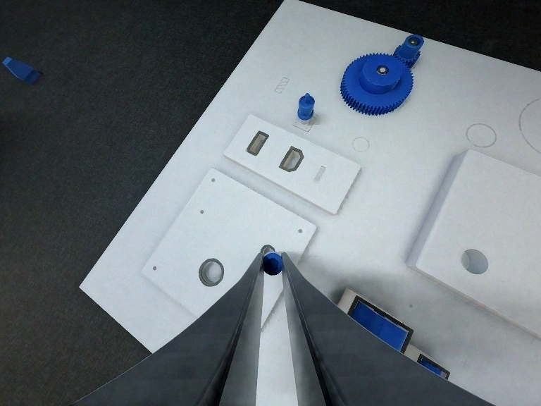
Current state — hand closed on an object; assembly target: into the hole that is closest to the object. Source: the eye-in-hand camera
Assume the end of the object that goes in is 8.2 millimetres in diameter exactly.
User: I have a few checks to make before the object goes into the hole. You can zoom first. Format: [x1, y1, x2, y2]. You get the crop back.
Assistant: [220, 200, 320, 300]
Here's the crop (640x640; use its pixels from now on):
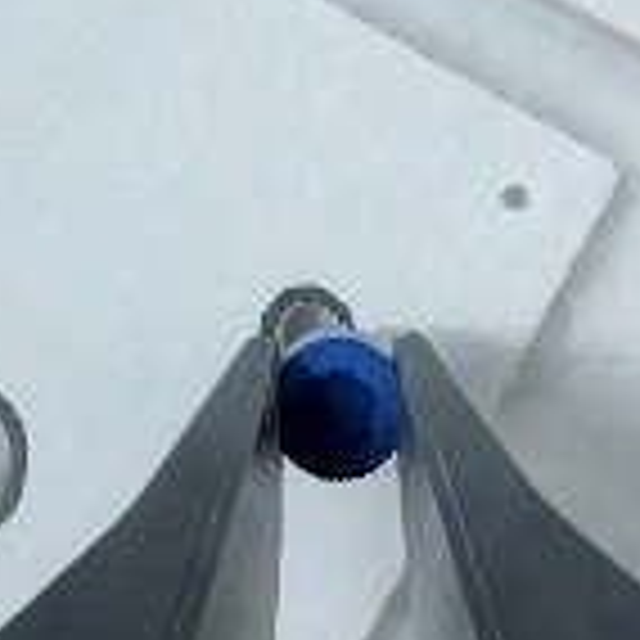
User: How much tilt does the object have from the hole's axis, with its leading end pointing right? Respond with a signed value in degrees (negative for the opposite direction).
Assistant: -5
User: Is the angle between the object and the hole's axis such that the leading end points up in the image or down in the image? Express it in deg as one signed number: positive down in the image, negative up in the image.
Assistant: -5
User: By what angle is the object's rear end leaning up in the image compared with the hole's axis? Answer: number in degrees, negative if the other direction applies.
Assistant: -5
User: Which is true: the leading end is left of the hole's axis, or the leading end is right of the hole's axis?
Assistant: right
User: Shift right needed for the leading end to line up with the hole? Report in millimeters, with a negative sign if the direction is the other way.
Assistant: -5.2
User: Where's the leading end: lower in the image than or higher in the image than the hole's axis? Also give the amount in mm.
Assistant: lower, 1.8 mm
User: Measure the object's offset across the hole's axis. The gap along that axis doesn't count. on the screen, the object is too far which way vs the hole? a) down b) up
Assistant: a
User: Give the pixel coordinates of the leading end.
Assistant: (338, 359)
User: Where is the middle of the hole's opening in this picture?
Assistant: (307, 337)
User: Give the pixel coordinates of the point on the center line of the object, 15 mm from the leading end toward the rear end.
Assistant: (338, 382)
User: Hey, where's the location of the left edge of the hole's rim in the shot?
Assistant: (272, 337)
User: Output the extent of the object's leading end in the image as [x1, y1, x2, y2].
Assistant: [303, 322, 374, 396]
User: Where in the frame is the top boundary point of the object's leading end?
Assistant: (338, 322)
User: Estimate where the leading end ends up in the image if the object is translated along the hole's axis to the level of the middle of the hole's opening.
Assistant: (348, 351)
